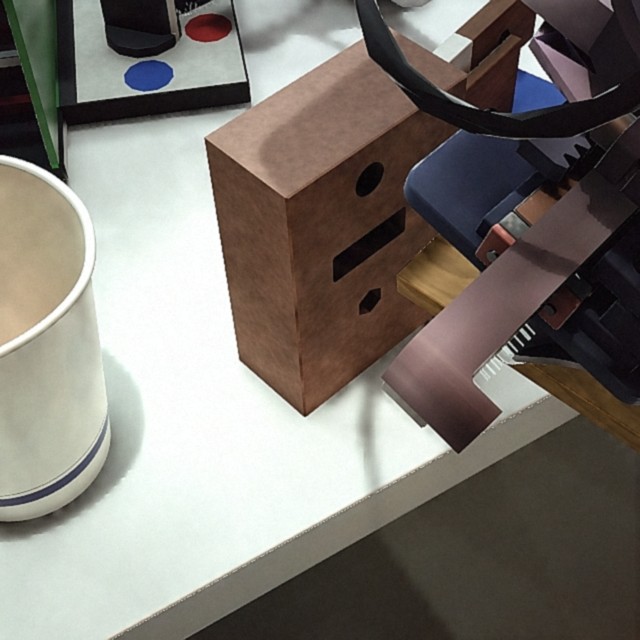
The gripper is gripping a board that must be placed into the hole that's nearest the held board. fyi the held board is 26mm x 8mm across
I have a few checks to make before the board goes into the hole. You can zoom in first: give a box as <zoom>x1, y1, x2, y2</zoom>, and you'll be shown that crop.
<zoom>290, 110, 490, 310</zoom>
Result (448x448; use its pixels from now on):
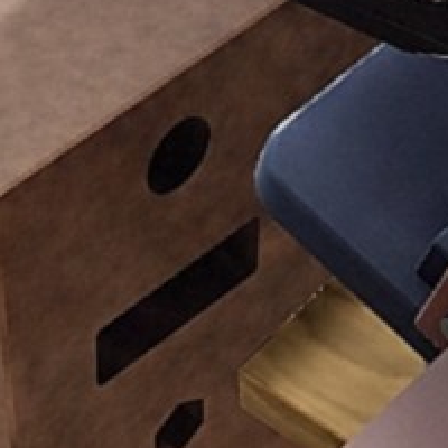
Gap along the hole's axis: 14.0 mm
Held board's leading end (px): x=305, y=320
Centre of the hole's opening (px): x=179, y=300
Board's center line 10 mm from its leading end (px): x=369, y=361

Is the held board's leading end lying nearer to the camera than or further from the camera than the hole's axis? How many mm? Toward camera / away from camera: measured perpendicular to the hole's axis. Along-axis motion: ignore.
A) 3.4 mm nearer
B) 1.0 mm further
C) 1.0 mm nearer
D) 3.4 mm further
D

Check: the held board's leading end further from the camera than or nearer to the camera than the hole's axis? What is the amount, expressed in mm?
Further, 3.4 mm

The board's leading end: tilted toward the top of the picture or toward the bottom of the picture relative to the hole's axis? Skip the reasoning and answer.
Down
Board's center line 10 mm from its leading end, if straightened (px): x=365, y=364
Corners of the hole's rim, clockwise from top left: x=95, y=333, x=259, y=213, x=257, y=270, x=97, y=389
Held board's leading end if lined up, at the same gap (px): x=260, y=360

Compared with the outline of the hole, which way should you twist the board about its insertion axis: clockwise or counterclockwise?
Twist it clockwise.

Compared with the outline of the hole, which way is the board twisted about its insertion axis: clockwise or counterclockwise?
It's twisted counterclockwise.
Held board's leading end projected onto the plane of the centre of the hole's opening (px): x=223, y=262
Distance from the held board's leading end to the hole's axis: 7.9 mm
